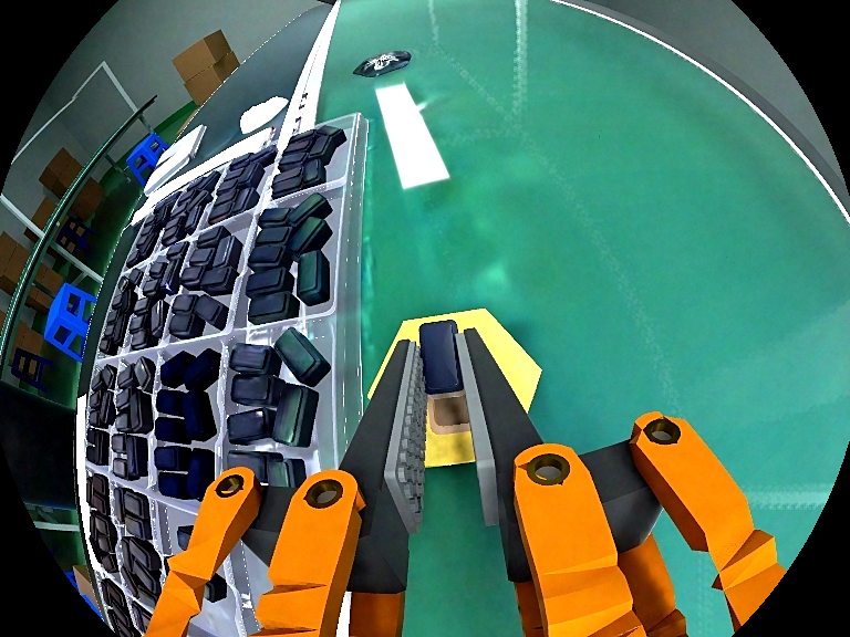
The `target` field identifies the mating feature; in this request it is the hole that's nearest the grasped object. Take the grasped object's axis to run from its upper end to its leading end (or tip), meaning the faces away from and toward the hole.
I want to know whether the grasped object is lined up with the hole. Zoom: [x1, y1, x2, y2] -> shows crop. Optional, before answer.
[350, 250, 580, 480]
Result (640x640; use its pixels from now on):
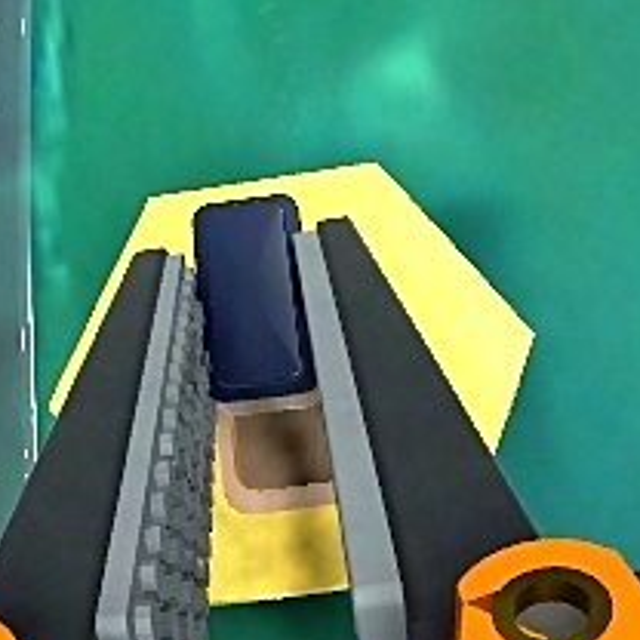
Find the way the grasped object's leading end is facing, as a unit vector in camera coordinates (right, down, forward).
[0.16, 0.40, 0.90]
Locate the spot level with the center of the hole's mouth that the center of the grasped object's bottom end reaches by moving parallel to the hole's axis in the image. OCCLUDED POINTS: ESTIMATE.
[262, 319]
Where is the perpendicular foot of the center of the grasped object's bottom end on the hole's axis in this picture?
[289, 372]
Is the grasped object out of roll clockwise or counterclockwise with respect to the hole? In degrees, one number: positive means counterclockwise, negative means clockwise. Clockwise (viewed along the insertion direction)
-1
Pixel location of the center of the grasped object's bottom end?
[261, 316]
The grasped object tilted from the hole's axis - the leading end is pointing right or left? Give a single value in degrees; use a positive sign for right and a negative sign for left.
1
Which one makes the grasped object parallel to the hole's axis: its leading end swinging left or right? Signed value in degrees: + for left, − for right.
1
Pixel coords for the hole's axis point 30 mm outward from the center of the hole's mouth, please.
[275, 316]
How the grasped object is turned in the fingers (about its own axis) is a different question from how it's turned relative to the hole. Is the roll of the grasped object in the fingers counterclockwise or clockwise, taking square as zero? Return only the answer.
Clockwise
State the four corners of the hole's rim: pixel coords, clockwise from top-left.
[213, 280], [338, 261], [372, 474], [237, 493]
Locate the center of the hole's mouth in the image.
[290, 375]
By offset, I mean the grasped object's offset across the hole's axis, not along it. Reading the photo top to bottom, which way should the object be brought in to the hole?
Toward the bottom
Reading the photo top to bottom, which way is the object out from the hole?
Toward the top
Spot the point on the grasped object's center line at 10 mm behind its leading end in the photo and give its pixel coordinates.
[254, 296]
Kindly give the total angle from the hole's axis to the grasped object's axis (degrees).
1°
